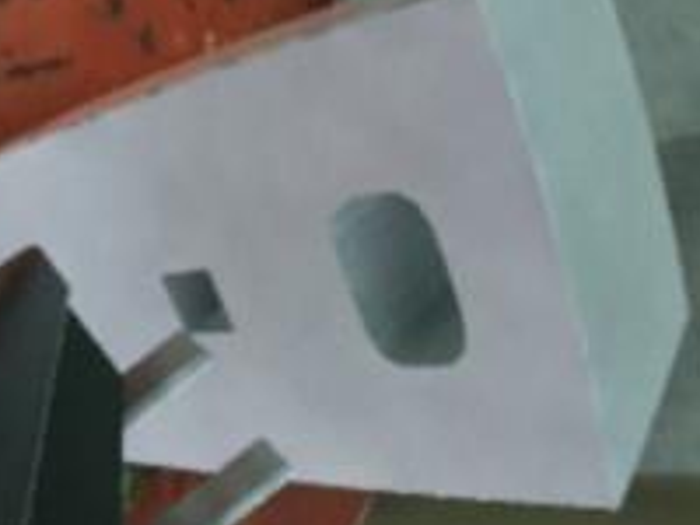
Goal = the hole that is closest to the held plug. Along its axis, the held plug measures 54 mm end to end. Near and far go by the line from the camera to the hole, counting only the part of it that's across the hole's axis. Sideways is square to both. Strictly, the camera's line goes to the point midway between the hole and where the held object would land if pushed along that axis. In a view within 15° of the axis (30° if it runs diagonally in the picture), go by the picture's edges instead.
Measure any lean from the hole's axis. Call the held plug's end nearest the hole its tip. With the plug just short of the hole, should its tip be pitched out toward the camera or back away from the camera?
Back away from the camera

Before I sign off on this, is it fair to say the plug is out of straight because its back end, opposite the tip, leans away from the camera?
Yes

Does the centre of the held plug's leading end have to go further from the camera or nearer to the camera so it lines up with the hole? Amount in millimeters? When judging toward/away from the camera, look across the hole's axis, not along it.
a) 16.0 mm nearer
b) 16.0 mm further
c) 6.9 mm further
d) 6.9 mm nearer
c

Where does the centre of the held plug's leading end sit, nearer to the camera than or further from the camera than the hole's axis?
nearer

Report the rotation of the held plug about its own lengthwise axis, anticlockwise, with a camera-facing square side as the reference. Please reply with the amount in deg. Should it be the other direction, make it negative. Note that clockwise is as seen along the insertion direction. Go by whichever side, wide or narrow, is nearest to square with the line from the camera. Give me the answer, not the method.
-30

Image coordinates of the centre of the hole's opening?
[398, 284]

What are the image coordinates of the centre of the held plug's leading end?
[240, 400]

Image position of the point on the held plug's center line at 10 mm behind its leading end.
[146, 474]

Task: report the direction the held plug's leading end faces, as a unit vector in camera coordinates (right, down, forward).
[0.79, -0.61, 0.06]

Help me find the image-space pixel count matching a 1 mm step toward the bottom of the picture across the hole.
8.6

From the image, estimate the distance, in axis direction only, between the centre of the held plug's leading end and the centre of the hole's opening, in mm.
32.9 mm

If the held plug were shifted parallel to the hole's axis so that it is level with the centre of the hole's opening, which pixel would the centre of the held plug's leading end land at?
[411, 231]

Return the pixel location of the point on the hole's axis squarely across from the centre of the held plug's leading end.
[232, 456]

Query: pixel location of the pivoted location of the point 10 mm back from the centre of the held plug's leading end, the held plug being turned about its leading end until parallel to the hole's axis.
[164, 473]

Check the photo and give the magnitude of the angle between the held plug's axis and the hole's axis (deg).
33°
